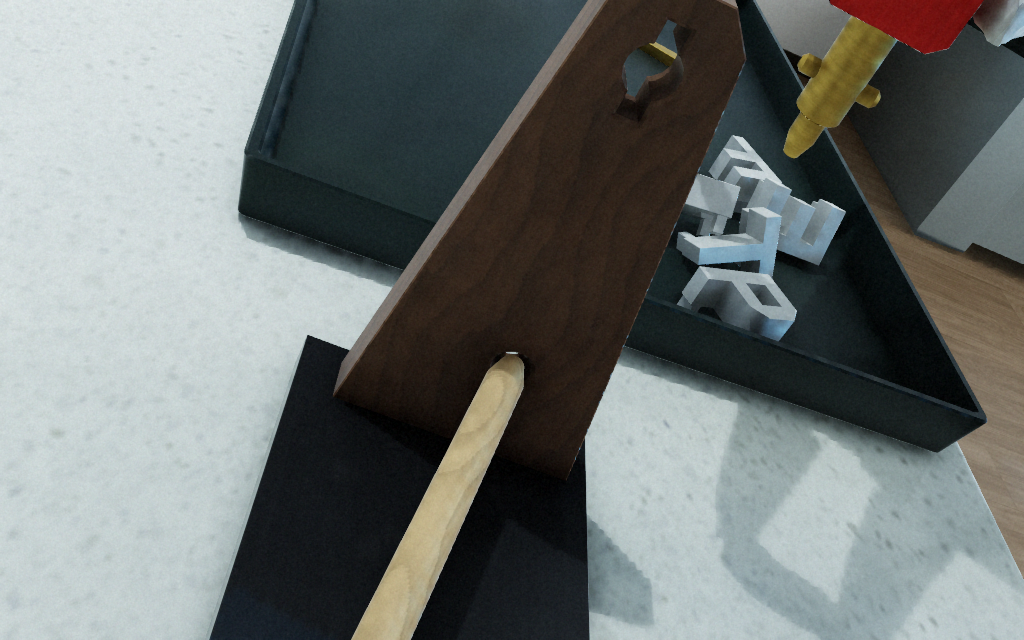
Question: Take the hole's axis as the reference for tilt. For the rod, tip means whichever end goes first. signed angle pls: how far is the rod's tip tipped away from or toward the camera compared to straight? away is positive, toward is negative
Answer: +3°

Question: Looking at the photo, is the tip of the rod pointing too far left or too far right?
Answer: It's pointing too far right.

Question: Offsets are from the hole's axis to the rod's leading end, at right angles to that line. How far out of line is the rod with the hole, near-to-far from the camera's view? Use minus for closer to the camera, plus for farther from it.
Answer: -3 mm

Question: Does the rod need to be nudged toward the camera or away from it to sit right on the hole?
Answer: Away from it

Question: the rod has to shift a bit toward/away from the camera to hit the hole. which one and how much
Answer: away, 3 mm
